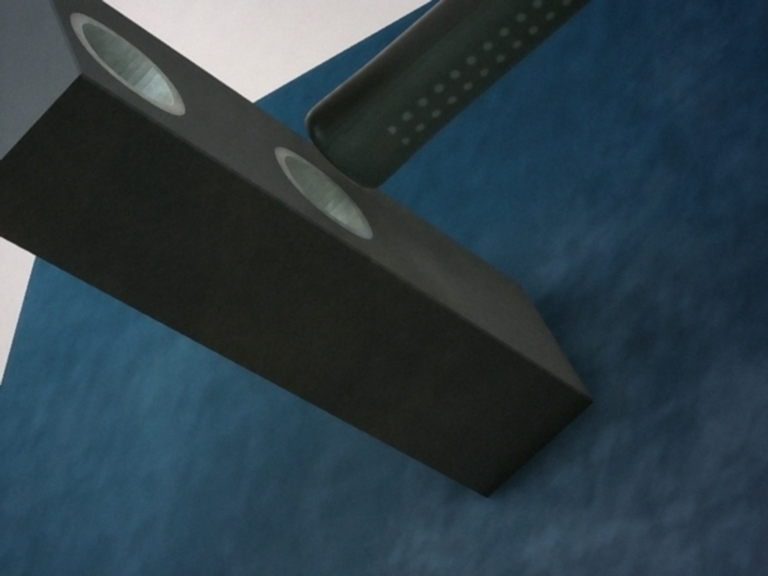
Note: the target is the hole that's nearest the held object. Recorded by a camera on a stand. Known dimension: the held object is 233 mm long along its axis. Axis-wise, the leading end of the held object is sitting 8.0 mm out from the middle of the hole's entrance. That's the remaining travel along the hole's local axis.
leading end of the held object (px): [335, 156]
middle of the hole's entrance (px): [324, 192]
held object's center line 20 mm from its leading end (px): [402, 99]
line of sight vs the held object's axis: 76.4 deg
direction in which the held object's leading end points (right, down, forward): [-0.74, 0.62, 0.26]
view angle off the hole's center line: 75.5 deg
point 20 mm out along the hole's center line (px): [386, 131]
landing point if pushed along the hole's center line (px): [310, 181]
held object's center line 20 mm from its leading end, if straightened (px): [398, 93]

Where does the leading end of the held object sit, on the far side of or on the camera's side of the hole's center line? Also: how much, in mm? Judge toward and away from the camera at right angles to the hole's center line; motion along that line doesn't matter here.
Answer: 1.2 mm to the camera's side
